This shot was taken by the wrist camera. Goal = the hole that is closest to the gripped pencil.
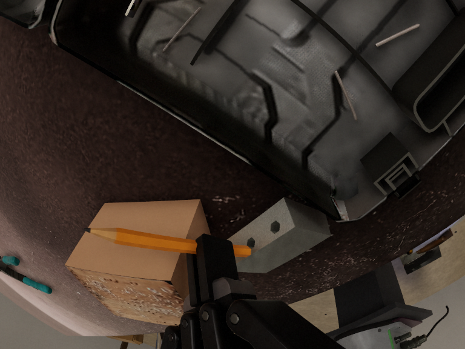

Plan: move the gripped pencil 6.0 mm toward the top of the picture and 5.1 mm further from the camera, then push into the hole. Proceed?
Not yet. Swing the gripped pencil's tail end 2.7° toward the top of the picture and 3.7° further from the camera, pivoting on its leading end. Then make that move, and guide it straight in.
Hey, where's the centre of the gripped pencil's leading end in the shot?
[247, 251]
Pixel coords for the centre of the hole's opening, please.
[250, 243]
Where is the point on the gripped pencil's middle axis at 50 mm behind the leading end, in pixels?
[183, 245]
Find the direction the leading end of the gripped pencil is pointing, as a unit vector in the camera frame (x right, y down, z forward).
[0.73, 0.27, 0.63]
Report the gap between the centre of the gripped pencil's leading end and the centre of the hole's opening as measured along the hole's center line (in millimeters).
7.1 mm
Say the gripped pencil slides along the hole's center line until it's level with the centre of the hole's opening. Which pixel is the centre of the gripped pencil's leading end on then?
[254, 252]
